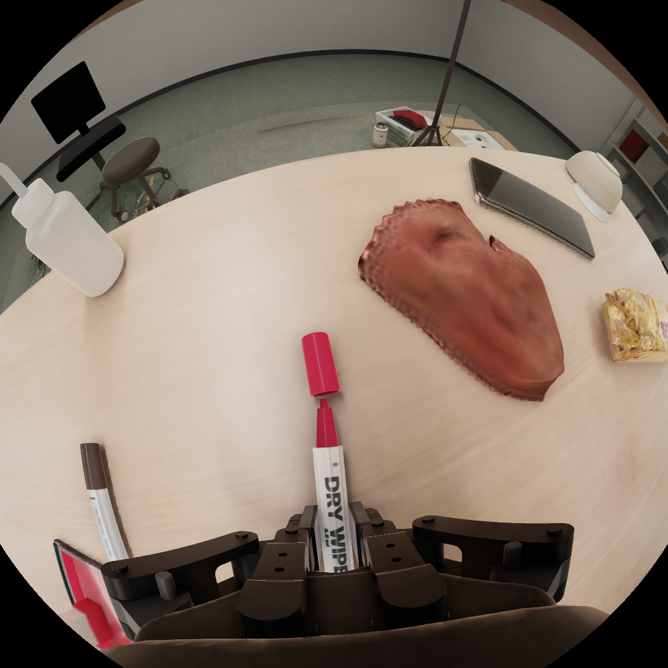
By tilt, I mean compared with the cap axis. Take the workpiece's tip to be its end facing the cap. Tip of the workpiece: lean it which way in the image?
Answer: Left

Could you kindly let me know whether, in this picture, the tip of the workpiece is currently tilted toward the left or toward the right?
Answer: The tip is tilted toward the right.

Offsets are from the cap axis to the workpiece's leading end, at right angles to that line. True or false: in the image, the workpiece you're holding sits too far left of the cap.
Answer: True
